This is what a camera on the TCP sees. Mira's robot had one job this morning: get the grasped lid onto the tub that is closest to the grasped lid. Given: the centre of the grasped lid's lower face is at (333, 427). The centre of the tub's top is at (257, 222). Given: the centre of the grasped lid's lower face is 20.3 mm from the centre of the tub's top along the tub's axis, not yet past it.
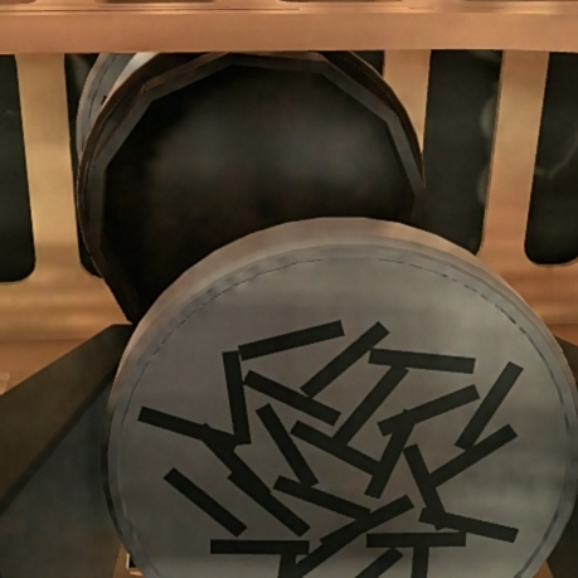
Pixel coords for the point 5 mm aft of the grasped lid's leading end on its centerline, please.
(338, 452)

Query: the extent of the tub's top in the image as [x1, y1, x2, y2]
[88, 53, 425, 367]

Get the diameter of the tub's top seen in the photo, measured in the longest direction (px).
342

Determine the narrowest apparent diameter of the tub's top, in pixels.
312

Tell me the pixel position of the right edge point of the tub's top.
(424, 179)

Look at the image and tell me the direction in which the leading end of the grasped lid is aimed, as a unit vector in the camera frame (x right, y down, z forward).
[0.01, -0.26, 0.97]

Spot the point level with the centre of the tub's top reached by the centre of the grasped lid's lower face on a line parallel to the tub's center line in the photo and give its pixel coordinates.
(306, 334)

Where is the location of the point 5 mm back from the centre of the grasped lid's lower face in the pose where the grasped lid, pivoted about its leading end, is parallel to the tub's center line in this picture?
(341, 457)

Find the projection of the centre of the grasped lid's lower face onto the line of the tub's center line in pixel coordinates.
(274, 297)

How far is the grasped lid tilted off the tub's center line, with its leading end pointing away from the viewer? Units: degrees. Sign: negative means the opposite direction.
7

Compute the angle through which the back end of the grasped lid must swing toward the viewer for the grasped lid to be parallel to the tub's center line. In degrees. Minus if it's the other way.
-7

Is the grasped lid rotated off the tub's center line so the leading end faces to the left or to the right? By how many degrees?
2° right

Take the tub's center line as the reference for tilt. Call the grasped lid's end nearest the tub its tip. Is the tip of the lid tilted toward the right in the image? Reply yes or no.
yes

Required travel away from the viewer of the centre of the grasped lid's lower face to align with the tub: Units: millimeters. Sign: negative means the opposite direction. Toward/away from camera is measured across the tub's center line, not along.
-17.1
